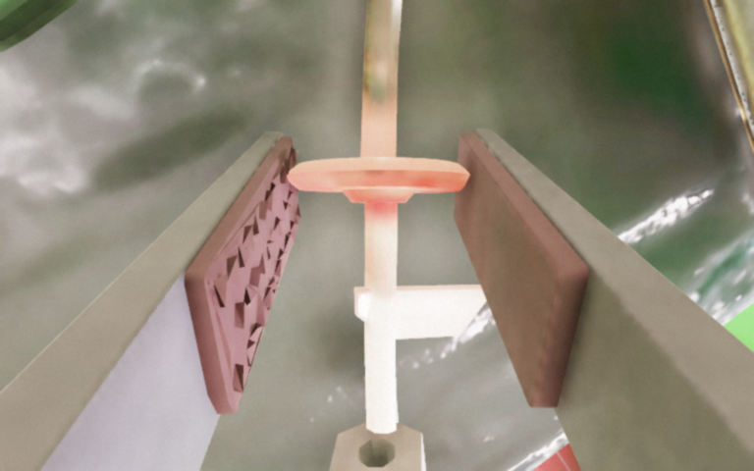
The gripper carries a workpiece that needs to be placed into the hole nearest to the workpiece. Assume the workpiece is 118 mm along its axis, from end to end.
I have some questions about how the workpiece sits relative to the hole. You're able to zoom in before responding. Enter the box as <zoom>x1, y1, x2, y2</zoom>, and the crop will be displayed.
<zoom>280, 221, 530, 471</zoom>
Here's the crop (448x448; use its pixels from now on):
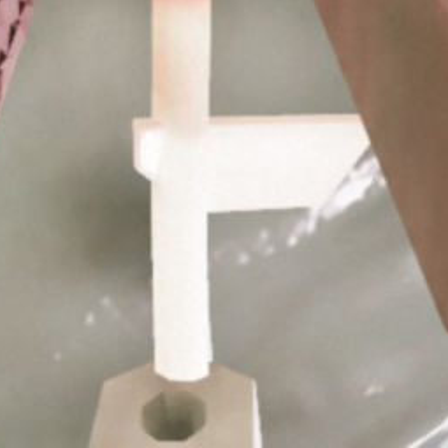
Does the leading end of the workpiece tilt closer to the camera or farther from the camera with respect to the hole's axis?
Closer
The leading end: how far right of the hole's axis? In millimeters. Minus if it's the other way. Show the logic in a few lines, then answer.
Leading end at (181, 369), hole at (173, 415)
Gap along the axis ≈ 6.9 mm
Pushed straight in, it lands at (187, 413)
Its miss has a component of 14.1 px right
Scale that way ≈ 8.09 px/mm
Offset = 14.1 / 8.09 = 1.7 mm
=> 1.7
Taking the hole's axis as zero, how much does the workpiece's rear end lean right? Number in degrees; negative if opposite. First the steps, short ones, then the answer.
Leading end at (181, 369)
30 mm back along its center line: (183, 124)
If it were straight, that would be at (150, 149)
The difference has a component of 38.0 px right
At about 8.79 px/mm, that's 38.0 / 8.79 = 4.3 mm
Its rear end leans asin(4.3 / 30) = 8° that way, so its leading end points left
=> 8
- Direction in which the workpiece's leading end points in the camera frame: [-0.01, 1.00, 0.06]
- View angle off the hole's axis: 45°
